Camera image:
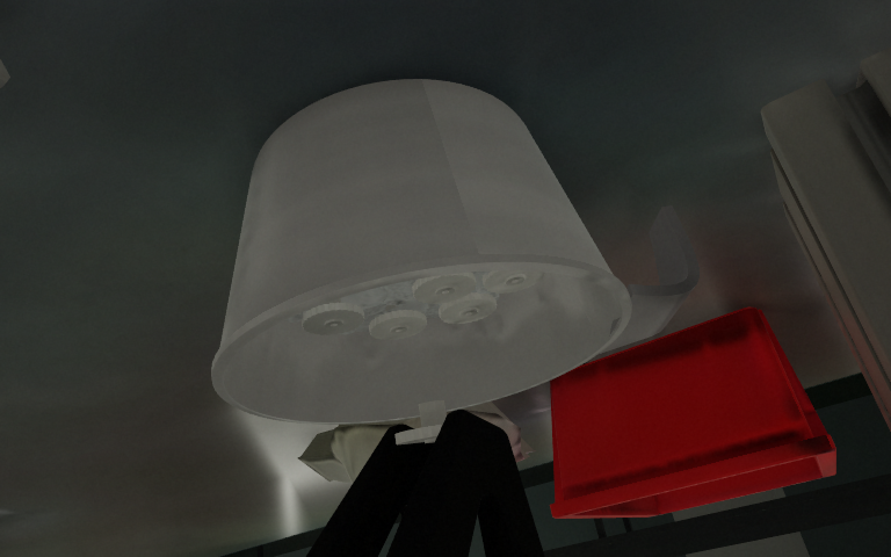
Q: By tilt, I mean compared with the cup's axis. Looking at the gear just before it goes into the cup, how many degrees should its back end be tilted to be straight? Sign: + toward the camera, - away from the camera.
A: +9.3°

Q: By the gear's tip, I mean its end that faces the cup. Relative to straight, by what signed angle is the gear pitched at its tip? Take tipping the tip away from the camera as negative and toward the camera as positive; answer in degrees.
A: +9.3°

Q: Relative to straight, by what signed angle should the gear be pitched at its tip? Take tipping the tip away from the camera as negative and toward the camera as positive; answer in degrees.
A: -9.3°

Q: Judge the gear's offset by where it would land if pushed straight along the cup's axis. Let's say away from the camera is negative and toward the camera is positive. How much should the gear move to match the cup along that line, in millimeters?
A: -13.9 mm

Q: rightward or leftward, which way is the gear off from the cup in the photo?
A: leftward

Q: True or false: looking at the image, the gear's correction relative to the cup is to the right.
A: True
